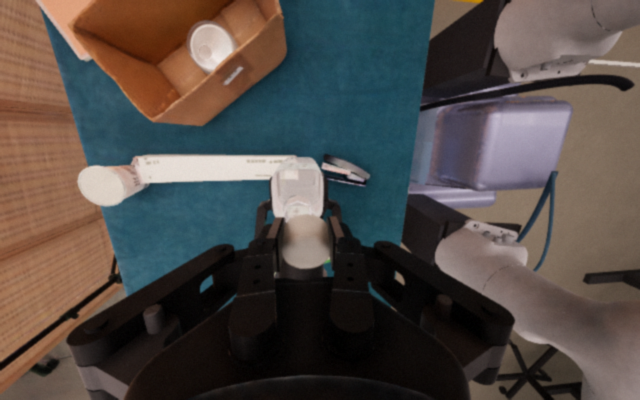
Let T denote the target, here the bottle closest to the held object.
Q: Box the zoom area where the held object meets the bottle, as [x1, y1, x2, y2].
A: [260, 170, 360, 270]
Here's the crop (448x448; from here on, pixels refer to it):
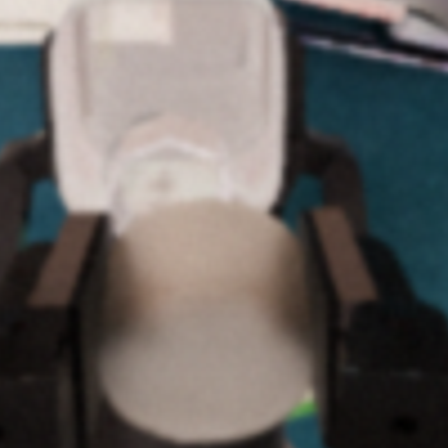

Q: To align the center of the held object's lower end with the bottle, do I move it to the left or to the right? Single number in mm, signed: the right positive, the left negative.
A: -6.5

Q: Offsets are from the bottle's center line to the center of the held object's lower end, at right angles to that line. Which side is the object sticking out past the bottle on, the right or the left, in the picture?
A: right

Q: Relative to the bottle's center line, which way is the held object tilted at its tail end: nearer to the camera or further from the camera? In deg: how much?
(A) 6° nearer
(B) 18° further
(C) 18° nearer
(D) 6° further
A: B

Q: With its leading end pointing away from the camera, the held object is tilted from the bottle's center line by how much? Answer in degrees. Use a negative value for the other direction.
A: -18

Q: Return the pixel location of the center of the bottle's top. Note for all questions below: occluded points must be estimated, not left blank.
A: (170, 203)

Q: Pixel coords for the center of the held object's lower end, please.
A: (207, 276)

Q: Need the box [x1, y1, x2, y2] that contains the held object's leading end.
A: [105, 197, 307, 345]

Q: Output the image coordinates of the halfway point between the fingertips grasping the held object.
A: (206, 280)

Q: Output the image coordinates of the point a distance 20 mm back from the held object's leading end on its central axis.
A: (206, 373)

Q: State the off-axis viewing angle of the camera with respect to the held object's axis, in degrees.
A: 44°

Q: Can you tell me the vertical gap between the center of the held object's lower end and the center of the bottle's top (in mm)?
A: 32.5 mm

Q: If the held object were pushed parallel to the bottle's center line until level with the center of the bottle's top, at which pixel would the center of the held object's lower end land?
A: (204, 202)

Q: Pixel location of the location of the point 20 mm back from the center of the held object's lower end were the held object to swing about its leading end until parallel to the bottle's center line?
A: (209, 338)
